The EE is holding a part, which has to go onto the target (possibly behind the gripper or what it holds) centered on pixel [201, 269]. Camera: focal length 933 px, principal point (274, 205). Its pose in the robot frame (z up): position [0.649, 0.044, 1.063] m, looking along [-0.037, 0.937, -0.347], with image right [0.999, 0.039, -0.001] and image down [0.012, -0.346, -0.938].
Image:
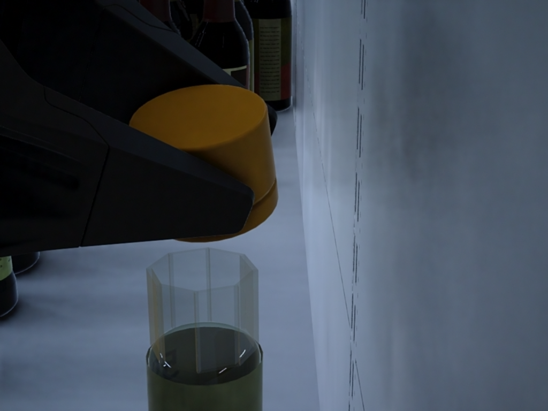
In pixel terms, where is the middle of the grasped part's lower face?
(211, 204)
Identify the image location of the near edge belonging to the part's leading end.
(214, 243)
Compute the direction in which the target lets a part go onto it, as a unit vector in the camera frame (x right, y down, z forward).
[0.00, 0.94, 0.35]
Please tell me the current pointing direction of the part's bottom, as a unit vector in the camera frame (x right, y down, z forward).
[0.10, 0.84, 0.54]
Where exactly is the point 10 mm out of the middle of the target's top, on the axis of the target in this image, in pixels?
(200, 232)
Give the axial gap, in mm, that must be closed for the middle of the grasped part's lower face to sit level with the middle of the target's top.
17.3 mm
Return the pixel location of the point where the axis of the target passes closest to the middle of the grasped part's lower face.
(199, 205)
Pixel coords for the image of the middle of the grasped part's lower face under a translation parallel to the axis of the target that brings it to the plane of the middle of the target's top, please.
(213, 268)
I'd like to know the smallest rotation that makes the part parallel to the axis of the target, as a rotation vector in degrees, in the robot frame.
[-13, 5, 0]
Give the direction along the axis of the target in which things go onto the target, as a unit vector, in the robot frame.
[0.00, 0.00, -1.00]
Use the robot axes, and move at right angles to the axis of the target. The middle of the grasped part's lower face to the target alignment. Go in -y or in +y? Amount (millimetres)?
-y, 0.7 mm
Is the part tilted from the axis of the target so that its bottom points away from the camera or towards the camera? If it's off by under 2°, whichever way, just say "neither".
Away
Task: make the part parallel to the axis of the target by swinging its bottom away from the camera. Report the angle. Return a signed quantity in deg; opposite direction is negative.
-12
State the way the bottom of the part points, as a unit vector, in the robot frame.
[0.09, 0.22, -0.97]
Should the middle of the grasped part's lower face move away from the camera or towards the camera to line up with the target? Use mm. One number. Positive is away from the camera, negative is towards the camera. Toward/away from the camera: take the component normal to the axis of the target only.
-0.4
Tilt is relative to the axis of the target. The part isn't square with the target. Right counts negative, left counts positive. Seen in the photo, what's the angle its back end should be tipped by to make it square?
-7°
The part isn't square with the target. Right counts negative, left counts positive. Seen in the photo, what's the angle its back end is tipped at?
7°
